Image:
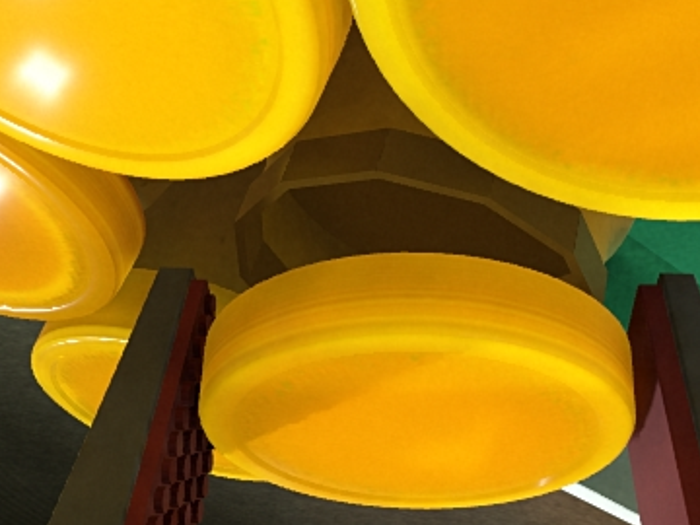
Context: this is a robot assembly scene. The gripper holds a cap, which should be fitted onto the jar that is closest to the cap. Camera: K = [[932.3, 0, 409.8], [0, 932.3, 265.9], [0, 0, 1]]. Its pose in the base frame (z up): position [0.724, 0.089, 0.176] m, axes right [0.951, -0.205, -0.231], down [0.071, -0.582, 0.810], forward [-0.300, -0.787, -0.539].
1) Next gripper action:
Swing the cap's rear end 12 degrees to the left, pivoting on its leading end. Shift the cap 4 mm to the left and 6 mm nearer to the camera. Then push it straight on.
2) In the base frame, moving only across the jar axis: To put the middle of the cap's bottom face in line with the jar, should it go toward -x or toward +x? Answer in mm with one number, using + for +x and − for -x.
-2
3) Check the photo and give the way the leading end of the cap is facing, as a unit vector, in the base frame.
[-0.20, 0.05, -0.98]
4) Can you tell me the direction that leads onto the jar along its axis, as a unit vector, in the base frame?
[0.00, 0.00, -1.00]
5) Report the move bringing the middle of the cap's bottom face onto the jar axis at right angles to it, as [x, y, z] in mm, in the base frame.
[-1.5, 6.6, 0.0]
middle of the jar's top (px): (410, 295)
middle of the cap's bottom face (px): (417, 370)
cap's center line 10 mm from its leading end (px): (416, 436)
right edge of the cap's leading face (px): (620, 386)
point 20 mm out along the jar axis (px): (375, 423)
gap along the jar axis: 8 mm
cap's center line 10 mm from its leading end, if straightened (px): (400, 434)
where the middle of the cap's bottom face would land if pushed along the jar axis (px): (430, 321)
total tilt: 12 degrees
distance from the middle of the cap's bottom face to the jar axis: 7 mm
